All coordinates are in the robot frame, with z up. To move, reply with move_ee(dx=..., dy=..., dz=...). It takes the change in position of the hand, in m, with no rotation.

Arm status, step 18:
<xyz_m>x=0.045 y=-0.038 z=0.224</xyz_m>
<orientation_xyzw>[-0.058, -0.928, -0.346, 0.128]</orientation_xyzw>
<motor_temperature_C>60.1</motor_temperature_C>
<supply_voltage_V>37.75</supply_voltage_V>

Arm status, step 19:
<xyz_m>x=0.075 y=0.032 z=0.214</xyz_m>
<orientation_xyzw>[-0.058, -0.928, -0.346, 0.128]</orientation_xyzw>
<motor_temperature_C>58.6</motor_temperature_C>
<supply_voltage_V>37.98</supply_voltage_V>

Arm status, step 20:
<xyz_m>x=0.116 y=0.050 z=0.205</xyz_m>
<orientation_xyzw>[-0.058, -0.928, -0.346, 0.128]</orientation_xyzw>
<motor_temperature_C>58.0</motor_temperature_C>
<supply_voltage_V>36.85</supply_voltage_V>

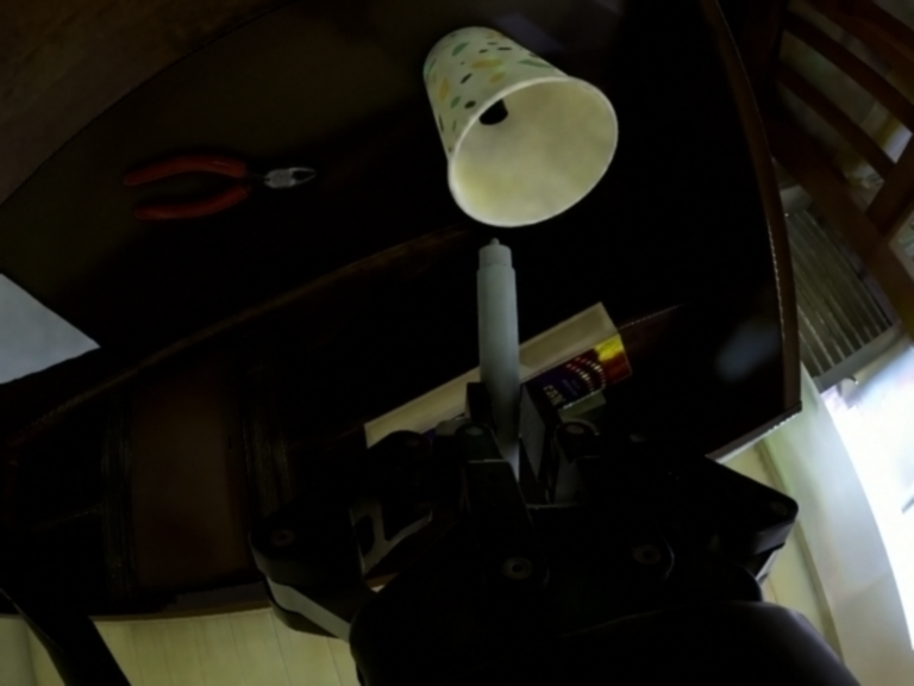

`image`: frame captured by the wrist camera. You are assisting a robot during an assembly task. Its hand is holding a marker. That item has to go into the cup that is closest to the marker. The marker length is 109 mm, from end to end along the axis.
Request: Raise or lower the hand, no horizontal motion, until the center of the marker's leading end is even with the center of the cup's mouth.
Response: move_ee(dx=0.000, dy=0.000, dz=-0.031)
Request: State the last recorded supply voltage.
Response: 36.85 V
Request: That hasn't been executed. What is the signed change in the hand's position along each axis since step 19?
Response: x=0.041 y=0.018 z=-0.009
